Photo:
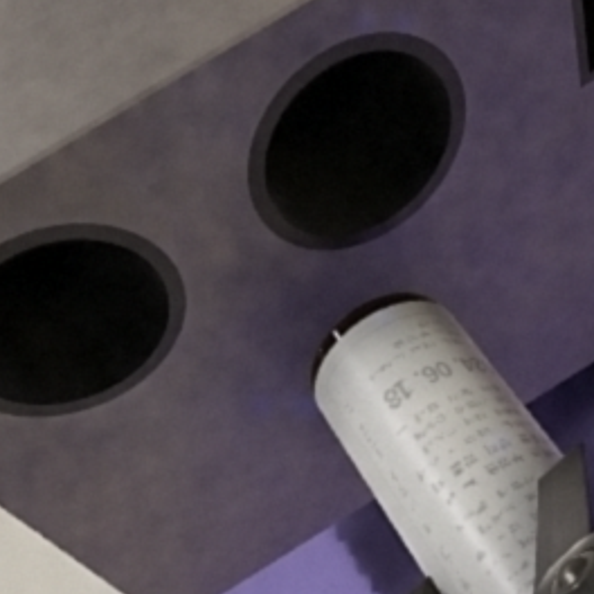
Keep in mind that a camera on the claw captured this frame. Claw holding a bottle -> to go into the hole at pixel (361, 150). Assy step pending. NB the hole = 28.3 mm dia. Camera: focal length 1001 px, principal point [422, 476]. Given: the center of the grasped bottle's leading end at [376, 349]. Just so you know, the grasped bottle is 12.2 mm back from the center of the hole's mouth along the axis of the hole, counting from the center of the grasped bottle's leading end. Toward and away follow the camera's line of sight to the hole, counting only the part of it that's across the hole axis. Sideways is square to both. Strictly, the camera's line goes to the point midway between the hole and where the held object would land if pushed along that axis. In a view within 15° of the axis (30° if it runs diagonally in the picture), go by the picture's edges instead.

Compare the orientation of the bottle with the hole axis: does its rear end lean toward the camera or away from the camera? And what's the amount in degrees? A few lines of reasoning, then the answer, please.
Leading end at [376, 349]
30 mm back along its center line: [479, 493]
If it were straight, that would be at [479, 495]
The difference has a component of 1.8 px toward the camera
At about 3.4 px/mm, that's 1.8 / 3.4 = 0.5 mm
Its rear end leans asin(0.5 / 30) = 1° that way, so its leading end points away from the camera
Final answer: toward, 1 deg
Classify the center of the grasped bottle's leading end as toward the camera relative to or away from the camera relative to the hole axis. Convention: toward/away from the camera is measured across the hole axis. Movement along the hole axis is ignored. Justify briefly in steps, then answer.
Leading end at [376, 349], hole at [361, 150]
Gap along the axis ≈ 12.2 mm
Pushed straight in, it lands at [340, 297]
Its miss has a component of 103.2 px away from the camera
Scale that way ≈ 4.84 px/mm
Offset = 103.2 / 4.84 = 21.3 mm
Final answer: away
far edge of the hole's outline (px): [400, 210]
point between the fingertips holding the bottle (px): [542, 576]
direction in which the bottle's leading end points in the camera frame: [-0.48, -0.71, 0.51]
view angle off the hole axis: 44 deg
